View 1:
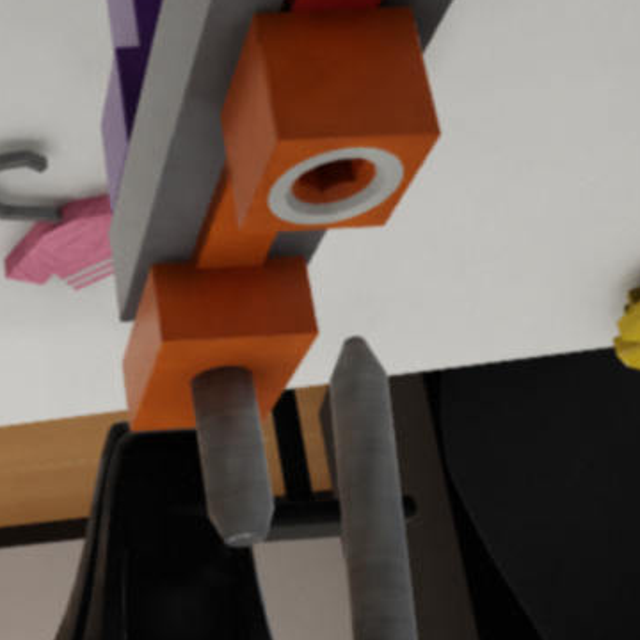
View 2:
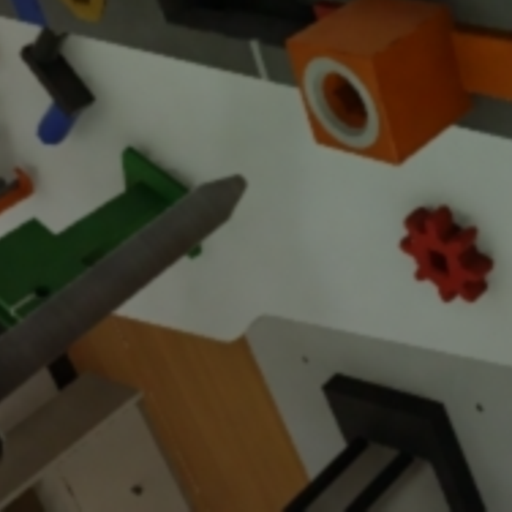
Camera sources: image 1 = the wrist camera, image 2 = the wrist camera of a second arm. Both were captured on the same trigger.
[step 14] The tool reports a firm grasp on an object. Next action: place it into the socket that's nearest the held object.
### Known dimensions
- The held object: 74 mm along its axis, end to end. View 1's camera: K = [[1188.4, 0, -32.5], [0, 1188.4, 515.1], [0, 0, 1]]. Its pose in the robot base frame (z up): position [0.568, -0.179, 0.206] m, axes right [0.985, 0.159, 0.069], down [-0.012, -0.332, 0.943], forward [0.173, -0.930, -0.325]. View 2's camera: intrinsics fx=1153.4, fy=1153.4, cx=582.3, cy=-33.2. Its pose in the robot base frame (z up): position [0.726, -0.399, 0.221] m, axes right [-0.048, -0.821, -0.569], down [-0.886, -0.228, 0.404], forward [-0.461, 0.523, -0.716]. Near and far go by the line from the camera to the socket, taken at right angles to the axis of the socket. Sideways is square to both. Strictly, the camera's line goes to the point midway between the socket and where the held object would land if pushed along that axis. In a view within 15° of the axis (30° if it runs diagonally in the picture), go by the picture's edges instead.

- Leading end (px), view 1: (354, 339)
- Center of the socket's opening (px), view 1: (334, 187)
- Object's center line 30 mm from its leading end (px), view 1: (380, 599)
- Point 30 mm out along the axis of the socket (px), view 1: (382, 428)
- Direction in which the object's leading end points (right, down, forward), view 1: [0.03, -0.93, 0.38]
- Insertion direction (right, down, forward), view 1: [-0.07, -0.94, 0.32]
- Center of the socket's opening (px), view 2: (340, 103)
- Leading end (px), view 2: (243, 179)
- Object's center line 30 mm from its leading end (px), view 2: (43, 335)
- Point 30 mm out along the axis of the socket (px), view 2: (170, 219)
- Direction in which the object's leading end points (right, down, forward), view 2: [0.59, -0.49, 0.64]
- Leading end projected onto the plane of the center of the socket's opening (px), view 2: (345, 109)
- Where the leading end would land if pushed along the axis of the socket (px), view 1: (325, 191)

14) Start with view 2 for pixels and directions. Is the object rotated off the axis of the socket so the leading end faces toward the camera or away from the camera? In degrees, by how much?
Toward, 6°

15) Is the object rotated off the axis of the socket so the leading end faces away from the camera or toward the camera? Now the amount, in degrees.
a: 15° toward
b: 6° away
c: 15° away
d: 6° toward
d

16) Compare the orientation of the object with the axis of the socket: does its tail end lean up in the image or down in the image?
Down

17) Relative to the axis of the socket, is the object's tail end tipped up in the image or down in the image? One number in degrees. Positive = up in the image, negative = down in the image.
-3

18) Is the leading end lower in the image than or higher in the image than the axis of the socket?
Lower

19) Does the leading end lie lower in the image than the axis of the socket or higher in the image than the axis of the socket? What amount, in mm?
Lower, 1.1 mm

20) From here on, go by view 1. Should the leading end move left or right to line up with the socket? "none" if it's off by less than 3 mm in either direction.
none

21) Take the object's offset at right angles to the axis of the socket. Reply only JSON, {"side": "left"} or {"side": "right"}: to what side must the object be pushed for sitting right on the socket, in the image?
{"side": "right"}
